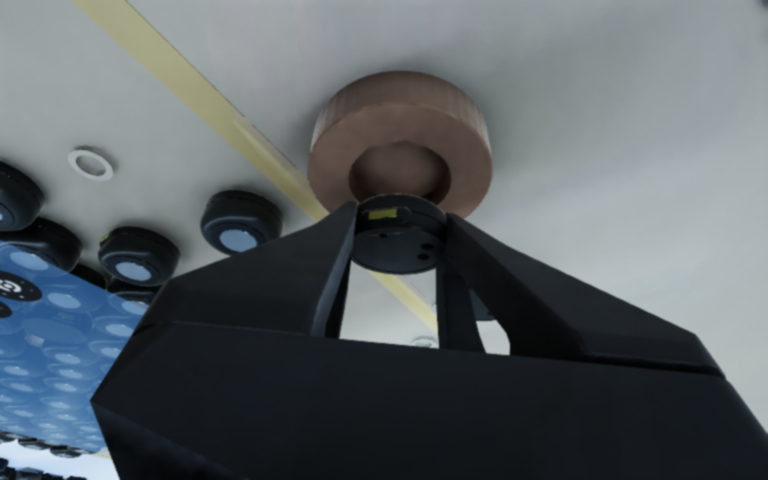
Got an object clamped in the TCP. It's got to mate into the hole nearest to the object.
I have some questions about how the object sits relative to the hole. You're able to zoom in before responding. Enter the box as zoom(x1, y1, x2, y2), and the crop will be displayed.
zoom(290, 90, 490, 290)
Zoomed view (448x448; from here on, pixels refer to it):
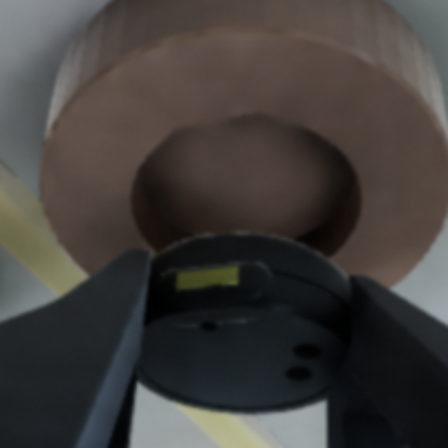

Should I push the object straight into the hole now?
Not yet. Swing the object's back end 9° closer to the camera, pivoting on its leading end. Move the object 2.3 mm closer to the camera. Then slide it straight in.
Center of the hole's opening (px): (245, 205)
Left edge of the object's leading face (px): (144, 276)
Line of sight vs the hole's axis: 44°
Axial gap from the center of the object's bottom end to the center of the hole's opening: 11.4 mm
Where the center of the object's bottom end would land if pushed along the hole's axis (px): (244, 217)
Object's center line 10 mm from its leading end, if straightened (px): (242, 340)
